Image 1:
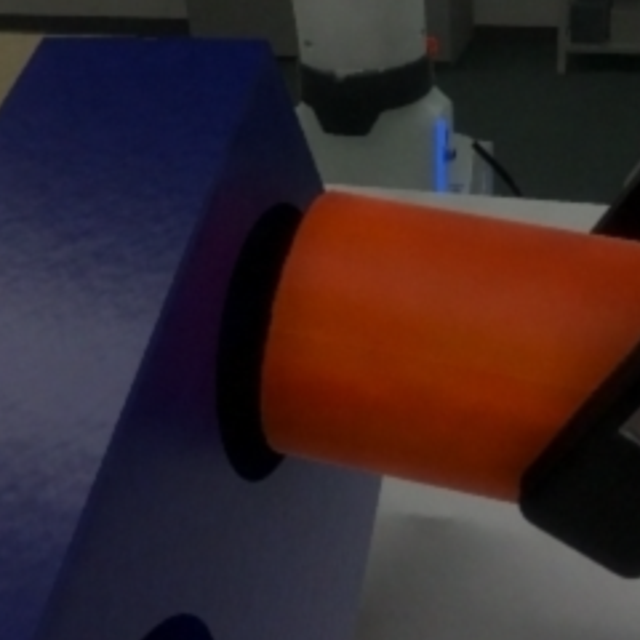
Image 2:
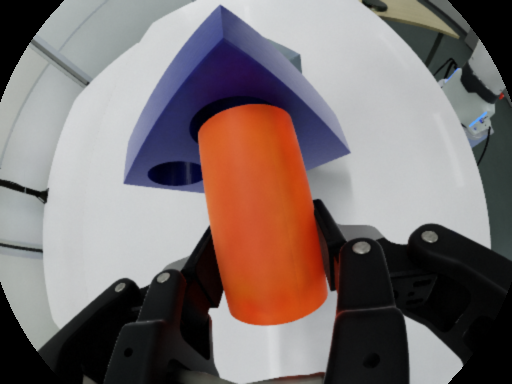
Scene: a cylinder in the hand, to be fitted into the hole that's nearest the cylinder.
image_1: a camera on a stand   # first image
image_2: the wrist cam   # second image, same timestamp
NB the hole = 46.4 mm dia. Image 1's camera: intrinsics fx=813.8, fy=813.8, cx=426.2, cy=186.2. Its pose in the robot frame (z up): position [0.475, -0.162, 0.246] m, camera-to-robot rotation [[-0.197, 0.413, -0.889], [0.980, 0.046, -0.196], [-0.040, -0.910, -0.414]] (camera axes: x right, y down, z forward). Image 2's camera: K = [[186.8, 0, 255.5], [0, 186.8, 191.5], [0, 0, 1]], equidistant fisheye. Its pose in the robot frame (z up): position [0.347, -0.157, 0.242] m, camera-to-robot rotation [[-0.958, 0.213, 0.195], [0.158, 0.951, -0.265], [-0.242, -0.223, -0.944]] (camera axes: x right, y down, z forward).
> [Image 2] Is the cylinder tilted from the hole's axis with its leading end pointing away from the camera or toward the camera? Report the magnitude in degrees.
7° toward

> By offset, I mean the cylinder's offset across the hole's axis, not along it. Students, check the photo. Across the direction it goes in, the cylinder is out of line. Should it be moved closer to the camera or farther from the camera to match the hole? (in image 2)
Farther

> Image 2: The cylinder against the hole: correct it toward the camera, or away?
away

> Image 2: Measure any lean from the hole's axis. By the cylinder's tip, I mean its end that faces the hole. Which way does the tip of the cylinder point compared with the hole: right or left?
Left

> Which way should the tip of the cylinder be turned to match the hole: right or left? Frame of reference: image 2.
Right

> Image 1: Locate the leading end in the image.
(308, 317)

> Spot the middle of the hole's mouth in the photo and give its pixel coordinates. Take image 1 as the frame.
(277, 338)

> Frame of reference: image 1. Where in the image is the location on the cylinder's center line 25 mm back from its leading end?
(448, 344)

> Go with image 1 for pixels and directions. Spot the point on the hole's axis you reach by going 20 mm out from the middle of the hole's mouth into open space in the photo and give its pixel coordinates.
(391, 348)

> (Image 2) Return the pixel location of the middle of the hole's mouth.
(235, 128)

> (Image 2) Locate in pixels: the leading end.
(245, 131)

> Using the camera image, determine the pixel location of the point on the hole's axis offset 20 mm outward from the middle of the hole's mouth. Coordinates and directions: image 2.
(240, 164)

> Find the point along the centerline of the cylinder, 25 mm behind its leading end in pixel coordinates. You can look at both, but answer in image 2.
(255, 180)

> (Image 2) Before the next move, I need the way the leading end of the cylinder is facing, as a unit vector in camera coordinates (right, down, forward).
[-0.19, -0.97, 0.14]

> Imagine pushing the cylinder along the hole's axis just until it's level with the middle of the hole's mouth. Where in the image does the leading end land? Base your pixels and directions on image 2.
(244, 124)

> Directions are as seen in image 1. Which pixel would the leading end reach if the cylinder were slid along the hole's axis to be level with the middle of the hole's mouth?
(286, 315)

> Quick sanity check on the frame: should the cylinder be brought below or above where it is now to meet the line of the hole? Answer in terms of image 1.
Below

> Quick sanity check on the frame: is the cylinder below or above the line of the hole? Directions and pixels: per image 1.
Above
